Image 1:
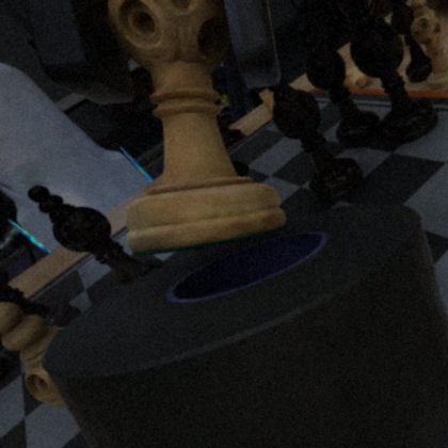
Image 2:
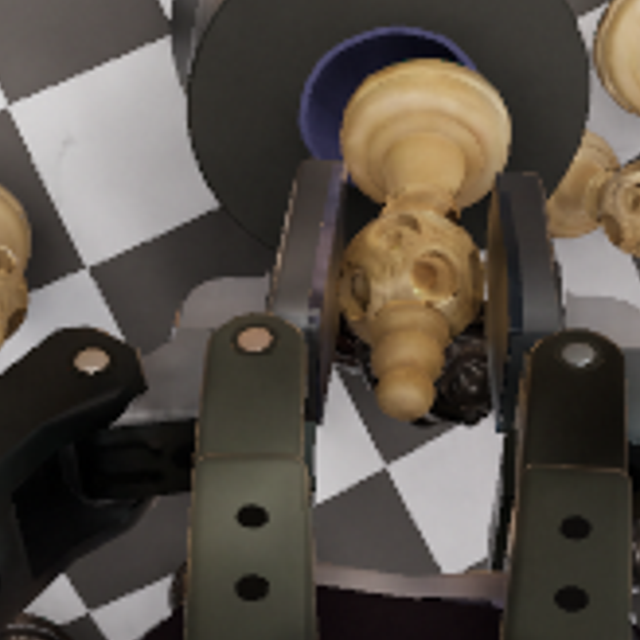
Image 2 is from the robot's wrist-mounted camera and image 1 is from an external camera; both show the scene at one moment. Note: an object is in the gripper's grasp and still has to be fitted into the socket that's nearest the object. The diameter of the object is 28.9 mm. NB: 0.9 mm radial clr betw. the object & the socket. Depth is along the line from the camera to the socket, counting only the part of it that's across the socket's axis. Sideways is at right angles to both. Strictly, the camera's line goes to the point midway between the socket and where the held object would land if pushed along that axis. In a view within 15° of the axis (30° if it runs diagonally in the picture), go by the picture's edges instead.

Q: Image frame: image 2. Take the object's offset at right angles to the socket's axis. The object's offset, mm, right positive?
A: 5 mm
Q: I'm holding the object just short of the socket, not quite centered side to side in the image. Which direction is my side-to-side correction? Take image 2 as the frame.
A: Leftward.
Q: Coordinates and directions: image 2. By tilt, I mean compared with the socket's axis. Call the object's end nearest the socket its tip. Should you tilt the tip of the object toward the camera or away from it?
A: away
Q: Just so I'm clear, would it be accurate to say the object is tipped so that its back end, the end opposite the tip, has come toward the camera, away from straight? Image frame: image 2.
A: No
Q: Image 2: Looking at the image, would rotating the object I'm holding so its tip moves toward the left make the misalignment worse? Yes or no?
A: No
